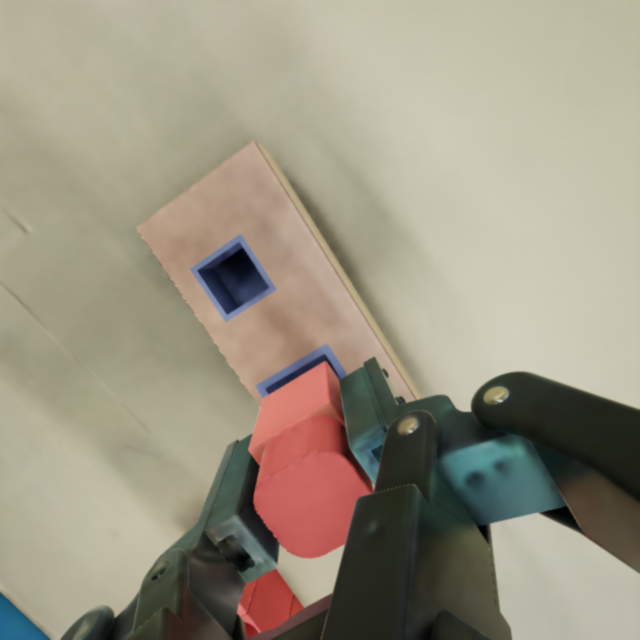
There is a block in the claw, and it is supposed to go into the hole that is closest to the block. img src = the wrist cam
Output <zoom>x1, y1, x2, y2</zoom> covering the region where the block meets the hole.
<zoom>160, 260, 440, 540</zoom>
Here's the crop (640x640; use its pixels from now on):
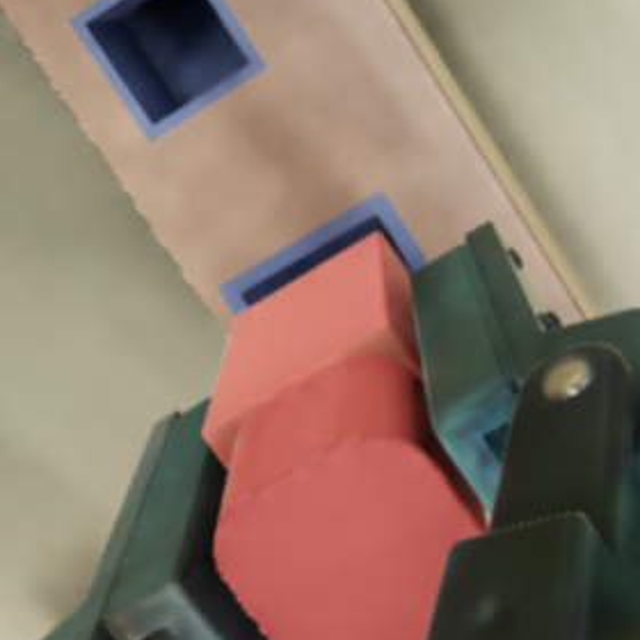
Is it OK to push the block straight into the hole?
Not yet. Swing the block's tail end 7° left, pivoting on its leading end. Move the block 1.0 mm left and 1.9 mm farther from the camera. Then slide it straight in.
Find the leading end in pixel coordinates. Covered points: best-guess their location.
(352, 342)
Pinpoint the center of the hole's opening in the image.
(352, 323)
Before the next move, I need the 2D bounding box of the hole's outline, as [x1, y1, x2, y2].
[239, 213, 467, 426]
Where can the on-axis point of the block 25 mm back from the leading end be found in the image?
(353, 414)
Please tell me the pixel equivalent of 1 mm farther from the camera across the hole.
4.7
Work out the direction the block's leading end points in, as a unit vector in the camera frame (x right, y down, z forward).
[-0.02, -0.22, 0.98]
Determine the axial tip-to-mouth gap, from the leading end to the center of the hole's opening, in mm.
12.1
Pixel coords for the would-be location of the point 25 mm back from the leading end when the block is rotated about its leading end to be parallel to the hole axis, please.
(334, 412)
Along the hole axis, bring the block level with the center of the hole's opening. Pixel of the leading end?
(359, 316)
